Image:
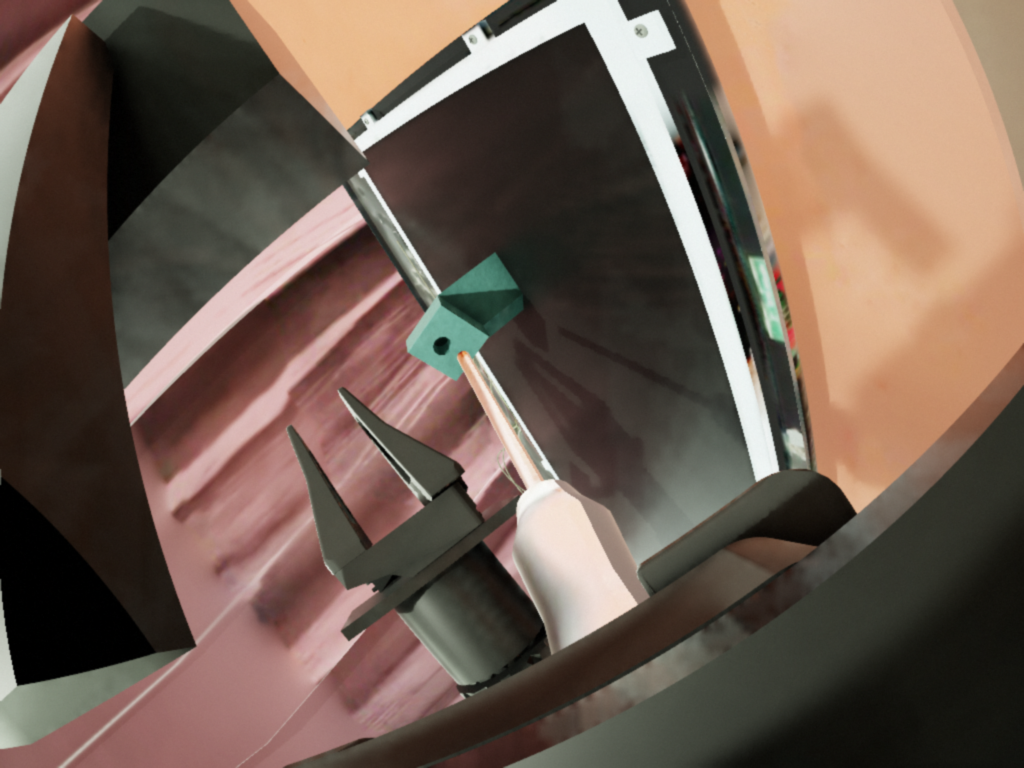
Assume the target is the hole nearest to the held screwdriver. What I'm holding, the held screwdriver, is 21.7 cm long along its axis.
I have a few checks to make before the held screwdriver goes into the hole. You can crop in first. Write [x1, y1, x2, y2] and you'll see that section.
[410, 300, 510, 400]
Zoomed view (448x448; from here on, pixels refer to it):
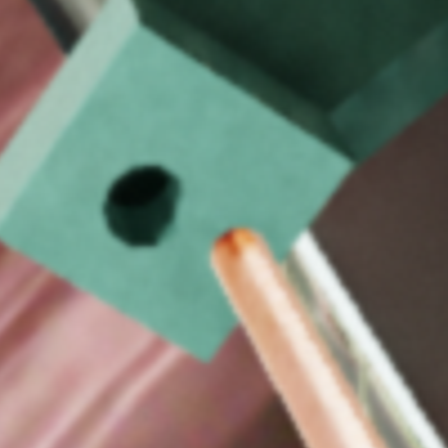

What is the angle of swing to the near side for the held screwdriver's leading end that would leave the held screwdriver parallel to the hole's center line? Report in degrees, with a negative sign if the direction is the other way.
-6

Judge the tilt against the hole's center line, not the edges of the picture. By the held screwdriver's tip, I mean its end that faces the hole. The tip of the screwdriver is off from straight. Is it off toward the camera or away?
toward

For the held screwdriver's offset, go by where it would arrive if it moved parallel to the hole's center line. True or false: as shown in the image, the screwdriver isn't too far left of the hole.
True
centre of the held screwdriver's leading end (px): (238, 253)
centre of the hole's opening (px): (145, 206)
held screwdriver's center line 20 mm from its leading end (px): (281, 342)
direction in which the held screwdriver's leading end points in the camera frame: [-0.29, -0.47, 0.83]
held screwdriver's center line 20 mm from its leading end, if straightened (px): (269, 327)
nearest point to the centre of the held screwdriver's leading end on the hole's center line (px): (169, 276)
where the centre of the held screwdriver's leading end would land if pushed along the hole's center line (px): (209, 185)
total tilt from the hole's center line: 6°
